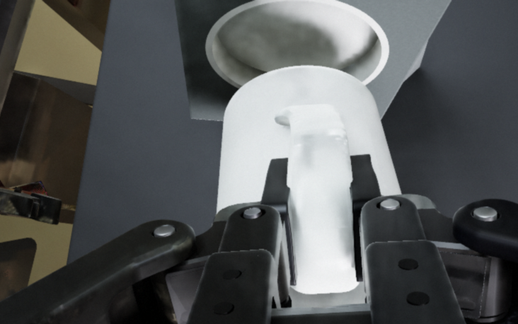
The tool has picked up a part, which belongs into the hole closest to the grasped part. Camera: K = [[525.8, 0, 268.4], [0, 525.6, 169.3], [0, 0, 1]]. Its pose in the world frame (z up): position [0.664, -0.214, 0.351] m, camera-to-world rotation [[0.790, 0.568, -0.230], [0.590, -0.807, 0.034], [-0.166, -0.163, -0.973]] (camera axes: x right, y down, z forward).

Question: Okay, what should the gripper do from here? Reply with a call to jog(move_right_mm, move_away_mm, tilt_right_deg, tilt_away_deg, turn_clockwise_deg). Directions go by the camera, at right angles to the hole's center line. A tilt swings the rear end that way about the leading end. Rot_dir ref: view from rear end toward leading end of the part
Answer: jog(-2.4, -21.4, -6, 11, 0)

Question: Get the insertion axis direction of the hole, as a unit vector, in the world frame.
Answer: [-0.57, 0.79, -0.22]

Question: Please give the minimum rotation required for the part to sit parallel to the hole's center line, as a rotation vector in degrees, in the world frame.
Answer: [9, 4, -7]

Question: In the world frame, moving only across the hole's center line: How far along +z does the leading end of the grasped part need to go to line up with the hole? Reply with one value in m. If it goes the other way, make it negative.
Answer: 0.0210

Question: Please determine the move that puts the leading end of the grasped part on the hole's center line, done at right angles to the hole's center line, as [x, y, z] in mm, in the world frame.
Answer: [-2.5, 4.1, 21.0]
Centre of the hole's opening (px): (296, 56)
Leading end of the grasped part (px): (299, 115)
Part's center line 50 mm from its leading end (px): (308, 211)
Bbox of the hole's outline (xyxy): [212, 0, 381, 98]
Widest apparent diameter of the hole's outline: 169 px
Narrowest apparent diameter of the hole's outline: 98 px
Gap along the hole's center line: 0.0177 m
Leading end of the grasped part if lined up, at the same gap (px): (295, 92)
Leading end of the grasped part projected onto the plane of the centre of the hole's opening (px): (300, 82)
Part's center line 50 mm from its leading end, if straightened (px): (296, 220)
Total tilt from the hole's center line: 11.9 deg
